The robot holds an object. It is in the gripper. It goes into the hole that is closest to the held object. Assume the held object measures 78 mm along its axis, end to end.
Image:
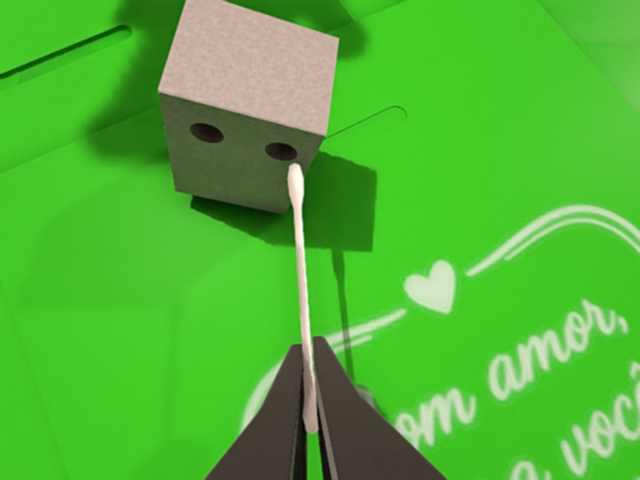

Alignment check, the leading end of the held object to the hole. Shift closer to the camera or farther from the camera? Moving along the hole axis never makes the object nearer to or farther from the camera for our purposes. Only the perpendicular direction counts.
closer
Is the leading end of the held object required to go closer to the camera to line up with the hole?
yes
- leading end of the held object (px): (294, 163)
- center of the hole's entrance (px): (281, 151)
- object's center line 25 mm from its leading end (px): (299, 237)
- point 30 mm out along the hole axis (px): (265, 242)
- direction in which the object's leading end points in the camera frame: [-0.08, -0.94, 0.32]
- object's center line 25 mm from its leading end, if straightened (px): (282, 236)
